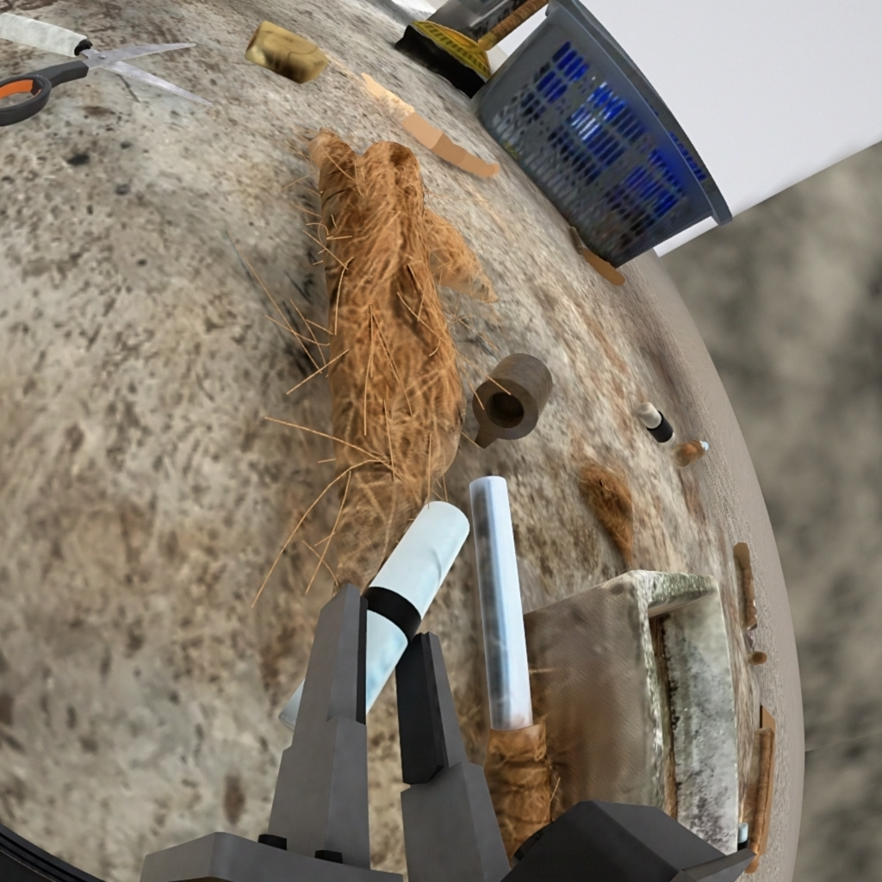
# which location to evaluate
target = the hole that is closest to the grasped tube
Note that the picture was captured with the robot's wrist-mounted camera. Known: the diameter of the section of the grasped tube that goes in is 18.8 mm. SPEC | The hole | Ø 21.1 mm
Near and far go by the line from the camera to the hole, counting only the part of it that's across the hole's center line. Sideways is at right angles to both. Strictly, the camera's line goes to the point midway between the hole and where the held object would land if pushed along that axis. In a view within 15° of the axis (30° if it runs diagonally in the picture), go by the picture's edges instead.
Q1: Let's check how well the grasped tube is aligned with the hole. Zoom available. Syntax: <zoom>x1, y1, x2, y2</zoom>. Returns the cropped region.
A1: <zoom>190, 290, 630, 730</zoom>
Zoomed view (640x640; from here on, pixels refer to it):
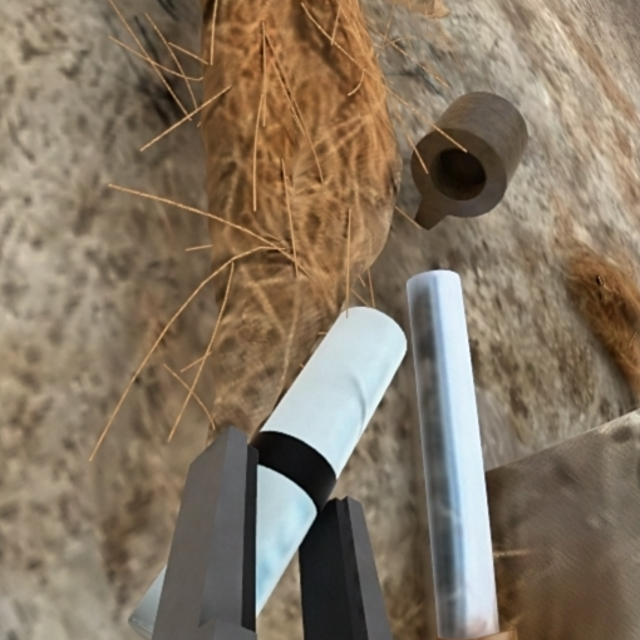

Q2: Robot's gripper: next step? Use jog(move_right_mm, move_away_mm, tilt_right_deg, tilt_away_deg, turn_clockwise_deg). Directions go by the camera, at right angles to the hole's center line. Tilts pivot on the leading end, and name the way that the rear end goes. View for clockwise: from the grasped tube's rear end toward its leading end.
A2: jog(-4.5, 2.3, -1, 1, 0)

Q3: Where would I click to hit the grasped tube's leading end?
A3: (371,335)

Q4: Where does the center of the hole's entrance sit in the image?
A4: (457,174)

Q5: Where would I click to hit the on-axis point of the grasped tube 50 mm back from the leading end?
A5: (275,490)

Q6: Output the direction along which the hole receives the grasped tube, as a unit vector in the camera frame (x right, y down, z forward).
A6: [0.41, -0.51, 0.75]

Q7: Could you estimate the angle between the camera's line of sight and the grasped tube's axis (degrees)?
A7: 48°

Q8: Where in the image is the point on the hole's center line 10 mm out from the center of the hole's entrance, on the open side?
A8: (448,188)

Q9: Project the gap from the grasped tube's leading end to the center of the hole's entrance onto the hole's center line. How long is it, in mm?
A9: 86.5 mm

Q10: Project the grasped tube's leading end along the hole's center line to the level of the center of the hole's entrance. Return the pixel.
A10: (471,177)
